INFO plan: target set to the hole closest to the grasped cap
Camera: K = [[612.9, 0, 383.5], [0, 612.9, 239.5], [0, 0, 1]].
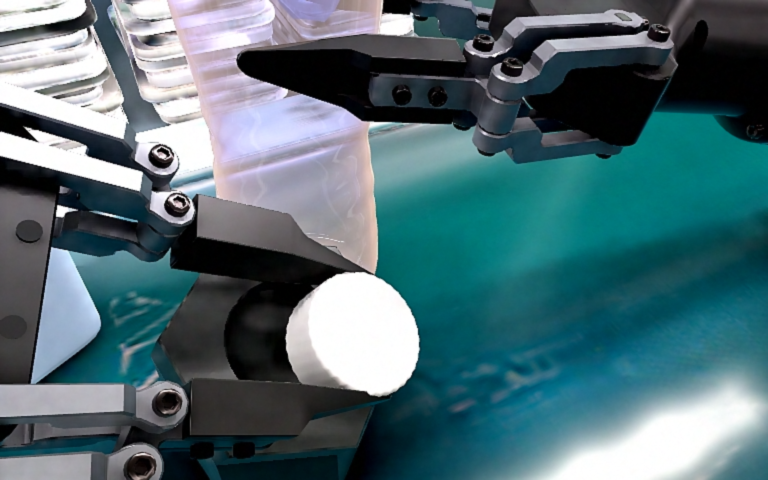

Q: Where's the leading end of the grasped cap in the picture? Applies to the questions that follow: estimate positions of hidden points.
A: (341, 345)
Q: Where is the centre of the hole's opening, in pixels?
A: (289, 339)
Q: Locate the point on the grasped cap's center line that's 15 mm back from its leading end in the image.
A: (368, 330)
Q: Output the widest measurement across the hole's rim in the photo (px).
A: 129 px
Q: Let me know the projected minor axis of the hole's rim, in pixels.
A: 120 px
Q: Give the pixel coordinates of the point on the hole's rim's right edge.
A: (348, 347)
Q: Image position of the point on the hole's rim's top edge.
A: (293, 280)
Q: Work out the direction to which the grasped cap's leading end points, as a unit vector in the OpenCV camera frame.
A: [-0.54, 0.41, 0.73]
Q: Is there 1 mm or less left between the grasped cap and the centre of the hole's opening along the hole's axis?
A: No
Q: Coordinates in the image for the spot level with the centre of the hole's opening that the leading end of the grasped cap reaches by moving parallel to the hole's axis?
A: (331, 353)
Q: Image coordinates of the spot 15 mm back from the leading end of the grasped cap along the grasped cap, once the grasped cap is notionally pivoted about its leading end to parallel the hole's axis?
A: (361, 331)
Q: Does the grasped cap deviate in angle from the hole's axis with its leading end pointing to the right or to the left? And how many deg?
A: Left, 8 deg
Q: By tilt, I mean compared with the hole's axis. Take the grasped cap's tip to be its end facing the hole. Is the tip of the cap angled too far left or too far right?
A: Too far left
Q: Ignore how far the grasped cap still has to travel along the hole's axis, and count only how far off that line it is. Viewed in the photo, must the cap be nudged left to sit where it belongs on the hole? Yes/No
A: Yes
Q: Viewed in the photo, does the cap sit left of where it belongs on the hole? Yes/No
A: No
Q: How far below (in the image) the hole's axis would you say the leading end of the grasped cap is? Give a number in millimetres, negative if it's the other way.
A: 2.5
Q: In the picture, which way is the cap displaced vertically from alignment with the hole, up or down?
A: Down
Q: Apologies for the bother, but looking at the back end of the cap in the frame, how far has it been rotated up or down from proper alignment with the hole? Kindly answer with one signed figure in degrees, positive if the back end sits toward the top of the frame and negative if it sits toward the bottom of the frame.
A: +2°
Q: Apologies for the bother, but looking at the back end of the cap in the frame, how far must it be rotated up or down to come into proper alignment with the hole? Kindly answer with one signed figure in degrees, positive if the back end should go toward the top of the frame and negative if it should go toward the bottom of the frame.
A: -2°
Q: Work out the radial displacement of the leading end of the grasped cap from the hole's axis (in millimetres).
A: 14.2 mm
